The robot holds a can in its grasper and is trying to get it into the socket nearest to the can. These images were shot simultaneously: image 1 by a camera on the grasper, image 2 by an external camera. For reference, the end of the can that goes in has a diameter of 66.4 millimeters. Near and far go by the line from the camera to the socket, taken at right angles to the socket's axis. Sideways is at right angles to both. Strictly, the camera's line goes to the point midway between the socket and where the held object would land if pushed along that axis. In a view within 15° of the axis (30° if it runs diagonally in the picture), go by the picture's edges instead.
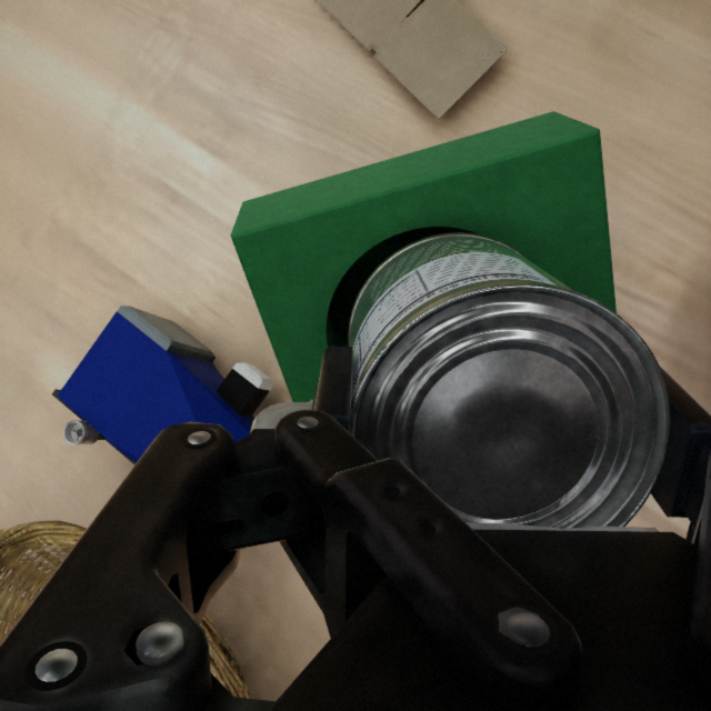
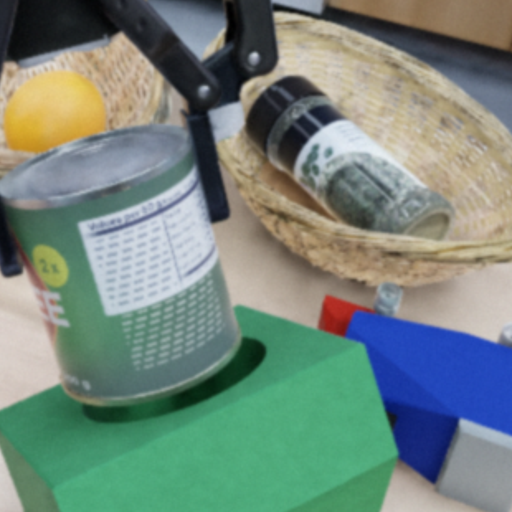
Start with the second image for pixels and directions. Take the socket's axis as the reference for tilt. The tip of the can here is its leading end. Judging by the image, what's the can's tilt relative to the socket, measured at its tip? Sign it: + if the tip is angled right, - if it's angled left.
-3°
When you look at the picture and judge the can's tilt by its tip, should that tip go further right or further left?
The tip should go further right.
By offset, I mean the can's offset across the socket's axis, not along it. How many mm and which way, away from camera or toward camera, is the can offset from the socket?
1.7 mm toward the camera.
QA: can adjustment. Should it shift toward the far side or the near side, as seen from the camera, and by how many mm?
Far side, 1.7 mm
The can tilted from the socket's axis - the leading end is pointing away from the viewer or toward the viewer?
Away
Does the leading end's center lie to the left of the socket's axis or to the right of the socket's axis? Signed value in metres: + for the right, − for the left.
-0.0051
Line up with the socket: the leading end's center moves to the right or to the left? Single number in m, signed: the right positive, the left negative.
0.0051
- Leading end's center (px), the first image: [452, 338]
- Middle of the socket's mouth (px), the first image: [431, 329]
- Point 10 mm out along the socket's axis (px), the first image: [436, 342]
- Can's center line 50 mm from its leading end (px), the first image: [484, 397]
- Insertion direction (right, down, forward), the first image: [-0.06, -0.46, 0.89]
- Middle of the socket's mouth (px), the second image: [173, 377]
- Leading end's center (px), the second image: [151, 356]
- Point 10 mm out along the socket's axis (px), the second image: [164, 352]
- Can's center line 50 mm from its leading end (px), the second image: [113, 229]
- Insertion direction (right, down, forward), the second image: [0.32, 0.93, 0.18]
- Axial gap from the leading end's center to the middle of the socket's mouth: 0.0106 m
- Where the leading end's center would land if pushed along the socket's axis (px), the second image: [160, 383]
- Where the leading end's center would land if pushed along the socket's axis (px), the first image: [446, 324]
